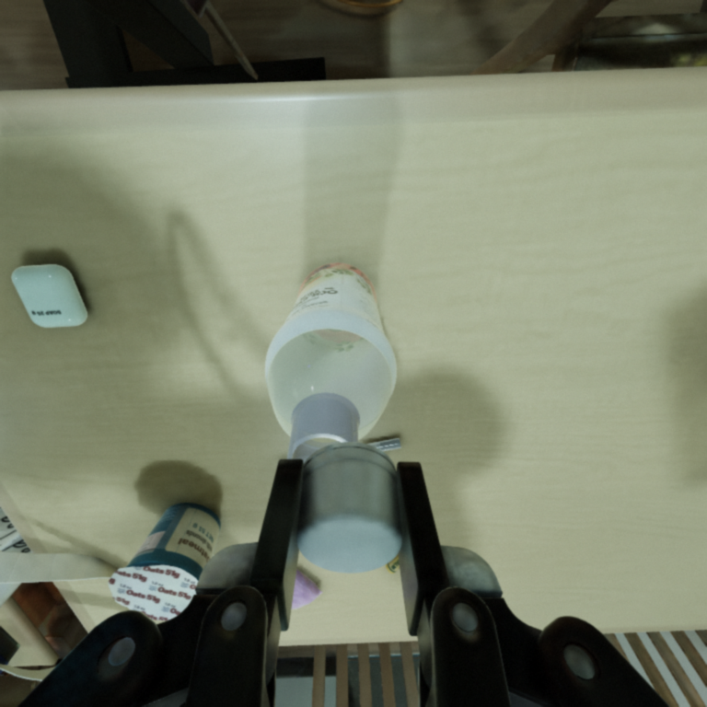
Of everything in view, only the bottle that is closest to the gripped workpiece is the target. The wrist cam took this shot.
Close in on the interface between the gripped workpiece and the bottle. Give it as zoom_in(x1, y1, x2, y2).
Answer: zoom_in(250, 380, 450, 580)
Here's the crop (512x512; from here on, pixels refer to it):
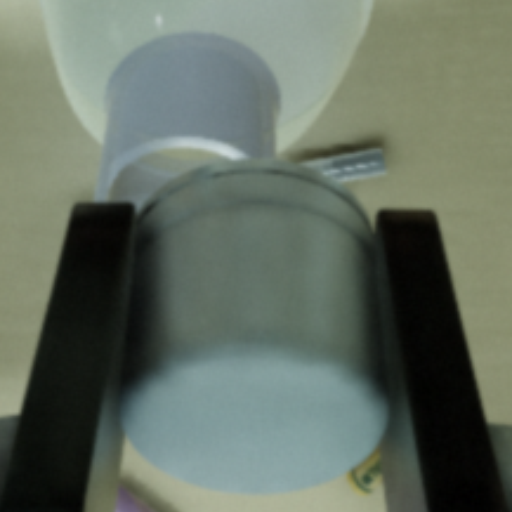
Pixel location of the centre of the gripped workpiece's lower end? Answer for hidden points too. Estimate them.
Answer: [251, 240]
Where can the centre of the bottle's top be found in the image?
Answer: [187, 211]
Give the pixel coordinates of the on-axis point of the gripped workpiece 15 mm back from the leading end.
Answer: [250, 349]
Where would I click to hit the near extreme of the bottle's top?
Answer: [188, 136]
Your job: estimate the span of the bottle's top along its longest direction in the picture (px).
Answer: 187
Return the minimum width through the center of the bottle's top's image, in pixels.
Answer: 142
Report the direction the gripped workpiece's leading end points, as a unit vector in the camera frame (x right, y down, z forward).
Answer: [0.00, -0.52, 0.85]
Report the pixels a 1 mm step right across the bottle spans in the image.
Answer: 7.5
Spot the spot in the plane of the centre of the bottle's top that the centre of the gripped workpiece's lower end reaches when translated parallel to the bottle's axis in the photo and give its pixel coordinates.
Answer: [251, 220]
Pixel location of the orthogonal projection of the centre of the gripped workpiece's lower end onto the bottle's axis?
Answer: [185, 231]
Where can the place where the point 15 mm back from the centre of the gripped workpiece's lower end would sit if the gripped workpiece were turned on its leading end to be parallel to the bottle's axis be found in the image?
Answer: [252, 340]
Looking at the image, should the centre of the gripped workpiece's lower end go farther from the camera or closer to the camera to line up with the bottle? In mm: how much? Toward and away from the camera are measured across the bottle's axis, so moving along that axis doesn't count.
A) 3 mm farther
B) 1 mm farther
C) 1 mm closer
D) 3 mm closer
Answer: C
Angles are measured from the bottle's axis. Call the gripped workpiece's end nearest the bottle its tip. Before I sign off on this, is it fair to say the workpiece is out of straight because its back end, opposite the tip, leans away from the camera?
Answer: Yes
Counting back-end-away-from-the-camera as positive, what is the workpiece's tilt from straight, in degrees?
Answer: 6 degrees
